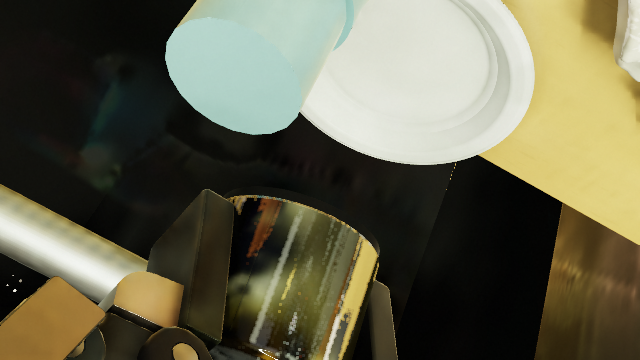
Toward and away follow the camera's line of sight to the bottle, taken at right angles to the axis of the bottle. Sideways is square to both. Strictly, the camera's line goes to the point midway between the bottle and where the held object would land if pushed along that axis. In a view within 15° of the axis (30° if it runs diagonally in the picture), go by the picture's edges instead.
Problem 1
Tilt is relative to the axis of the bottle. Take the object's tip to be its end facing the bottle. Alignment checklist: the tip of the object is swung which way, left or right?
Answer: left
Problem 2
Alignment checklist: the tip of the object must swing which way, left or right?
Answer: right
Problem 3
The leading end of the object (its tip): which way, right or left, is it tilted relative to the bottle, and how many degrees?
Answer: Left, 5°
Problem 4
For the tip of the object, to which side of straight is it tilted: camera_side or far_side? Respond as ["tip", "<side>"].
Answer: ["tip", "camera_side"]
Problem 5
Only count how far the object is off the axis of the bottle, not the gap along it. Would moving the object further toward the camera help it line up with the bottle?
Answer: Yes
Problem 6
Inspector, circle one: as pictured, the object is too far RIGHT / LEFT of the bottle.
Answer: Right
